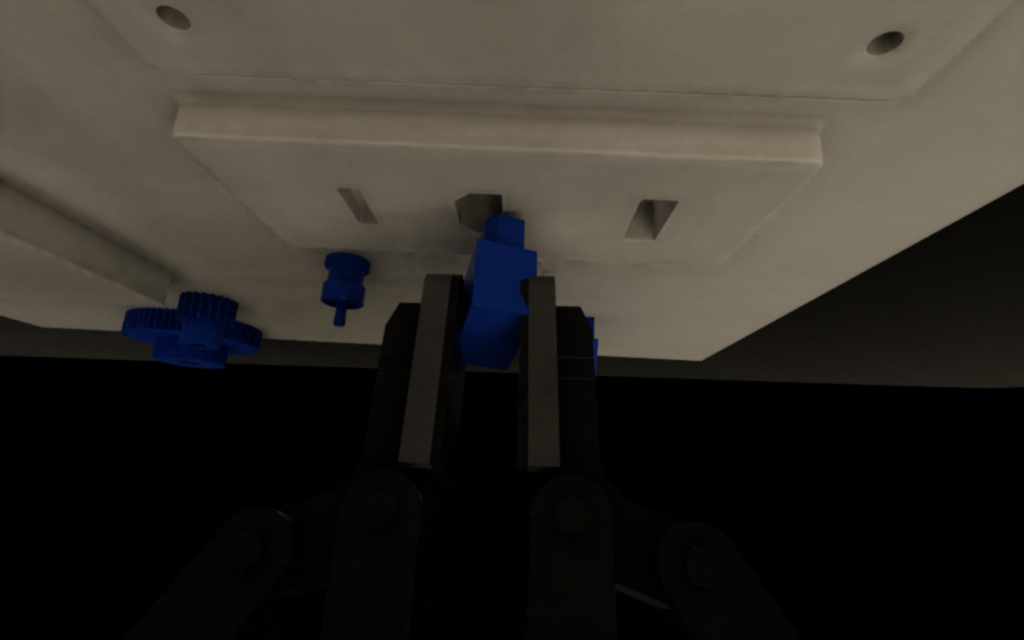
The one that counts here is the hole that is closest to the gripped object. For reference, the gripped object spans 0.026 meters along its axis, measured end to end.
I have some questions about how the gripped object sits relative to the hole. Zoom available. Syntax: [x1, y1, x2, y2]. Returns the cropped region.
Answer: [390, 150, 630, 390]
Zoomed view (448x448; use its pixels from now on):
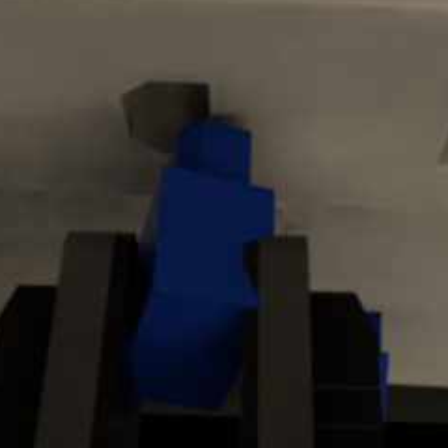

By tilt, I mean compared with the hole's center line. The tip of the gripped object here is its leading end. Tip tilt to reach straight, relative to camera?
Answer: 20° toward the camera.

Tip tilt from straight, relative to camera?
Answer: 20° away from the camera.

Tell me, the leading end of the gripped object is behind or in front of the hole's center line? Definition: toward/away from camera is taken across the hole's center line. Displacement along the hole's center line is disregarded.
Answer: behind

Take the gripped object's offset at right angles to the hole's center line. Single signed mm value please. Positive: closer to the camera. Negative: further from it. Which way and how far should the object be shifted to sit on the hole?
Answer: 1
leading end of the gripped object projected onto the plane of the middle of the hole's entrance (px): (202, 130)
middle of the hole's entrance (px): (168, 121)
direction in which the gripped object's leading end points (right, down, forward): [0.03, -0.82, 0.57]
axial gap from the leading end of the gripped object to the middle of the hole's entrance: 5 mm
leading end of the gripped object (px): (199, 171)
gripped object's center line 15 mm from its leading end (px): (193, 270)
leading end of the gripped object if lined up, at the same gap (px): (164, 163)
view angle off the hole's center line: 63 degrees
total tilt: 20 degrees
